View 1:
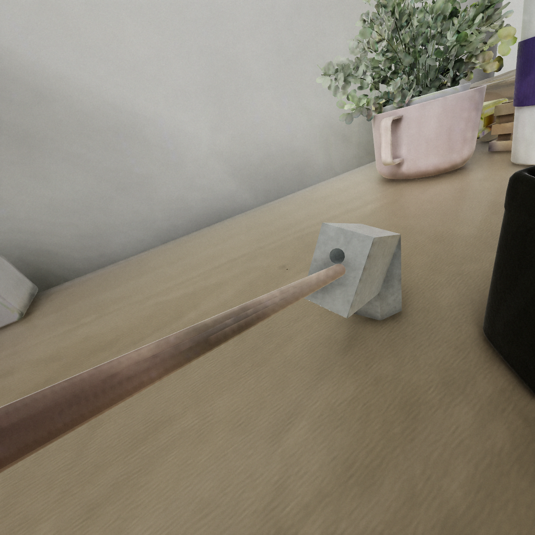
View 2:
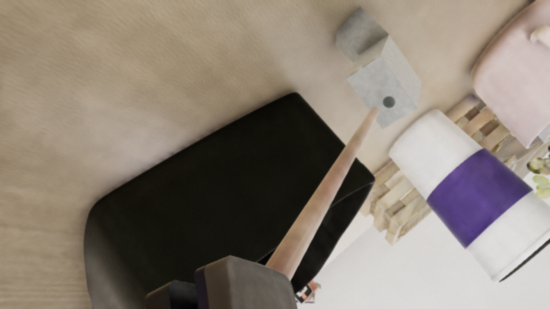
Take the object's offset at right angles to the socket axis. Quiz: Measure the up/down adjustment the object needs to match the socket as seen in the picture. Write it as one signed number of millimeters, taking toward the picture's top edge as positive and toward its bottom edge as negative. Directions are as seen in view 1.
+4 mm
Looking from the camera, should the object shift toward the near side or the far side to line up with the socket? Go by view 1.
Far side
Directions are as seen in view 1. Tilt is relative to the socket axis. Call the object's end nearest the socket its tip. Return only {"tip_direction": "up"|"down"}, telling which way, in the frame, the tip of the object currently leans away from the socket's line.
{"tip_direction": "up"}
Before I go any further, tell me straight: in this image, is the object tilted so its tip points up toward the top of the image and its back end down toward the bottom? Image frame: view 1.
Yes
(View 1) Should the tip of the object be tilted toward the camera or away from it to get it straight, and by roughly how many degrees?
Away from the camera, 3.2°
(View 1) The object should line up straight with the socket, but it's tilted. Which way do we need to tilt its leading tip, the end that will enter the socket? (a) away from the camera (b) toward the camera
a
